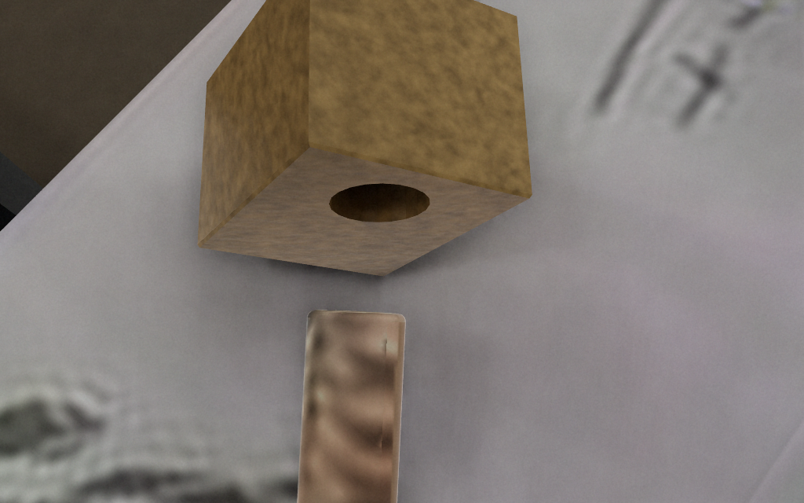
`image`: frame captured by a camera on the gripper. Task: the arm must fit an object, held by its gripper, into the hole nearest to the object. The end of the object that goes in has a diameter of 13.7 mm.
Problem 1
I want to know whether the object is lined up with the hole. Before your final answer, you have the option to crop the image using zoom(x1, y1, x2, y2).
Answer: zoom(70, 30, 530, 490)
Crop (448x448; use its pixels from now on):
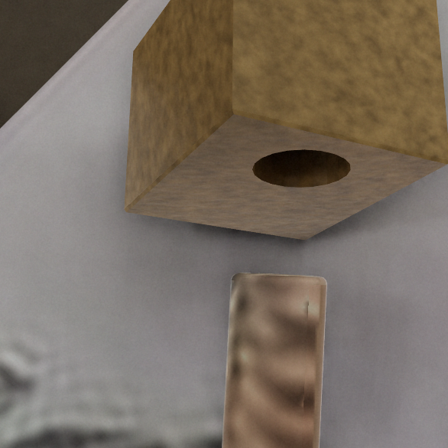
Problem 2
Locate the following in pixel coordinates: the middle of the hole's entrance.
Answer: [301, 169]
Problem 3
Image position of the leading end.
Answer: [279, 274]
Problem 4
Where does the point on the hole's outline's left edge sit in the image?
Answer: [252, 170]
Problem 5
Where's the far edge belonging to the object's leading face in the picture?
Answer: [281, 274]
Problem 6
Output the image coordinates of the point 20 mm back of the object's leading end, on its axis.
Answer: [272, 416]
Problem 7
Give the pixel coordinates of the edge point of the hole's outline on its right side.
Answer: [350, 169]
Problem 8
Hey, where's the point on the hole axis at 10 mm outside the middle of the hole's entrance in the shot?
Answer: [302, 231]
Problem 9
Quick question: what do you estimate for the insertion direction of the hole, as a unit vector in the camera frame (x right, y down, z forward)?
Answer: [-0.03, -0.94, 0.33]
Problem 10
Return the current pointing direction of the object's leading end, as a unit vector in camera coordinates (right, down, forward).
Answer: [0.05, -1.00, 0.06]
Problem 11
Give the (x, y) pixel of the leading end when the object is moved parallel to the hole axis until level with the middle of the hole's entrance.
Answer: [278, 162]
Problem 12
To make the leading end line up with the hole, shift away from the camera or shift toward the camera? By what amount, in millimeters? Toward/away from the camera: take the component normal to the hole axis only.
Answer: away, 3.0 mm
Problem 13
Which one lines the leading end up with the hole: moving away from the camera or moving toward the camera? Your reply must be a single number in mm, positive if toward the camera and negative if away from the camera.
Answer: -3.0
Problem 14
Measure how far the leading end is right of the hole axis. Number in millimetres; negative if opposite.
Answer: -3.5
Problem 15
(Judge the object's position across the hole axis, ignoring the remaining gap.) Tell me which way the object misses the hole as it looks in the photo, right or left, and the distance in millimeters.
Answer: Left, 3.5 millimeters
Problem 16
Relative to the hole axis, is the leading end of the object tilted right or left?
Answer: right
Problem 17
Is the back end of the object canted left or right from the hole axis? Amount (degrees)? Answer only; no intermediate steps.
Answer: left, 4 deg
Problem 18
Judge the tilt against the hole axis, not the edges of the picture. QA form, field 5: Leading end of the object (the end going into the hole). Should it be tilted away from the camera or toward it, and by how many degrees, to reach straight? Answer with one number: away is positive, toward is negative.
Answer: 16°
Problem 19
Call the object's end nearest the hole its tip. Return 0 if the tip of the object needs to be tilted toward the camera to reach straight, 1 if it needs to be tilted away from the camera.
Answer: 1
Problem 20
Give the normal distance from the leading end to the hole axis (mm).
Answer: 4.6 mm
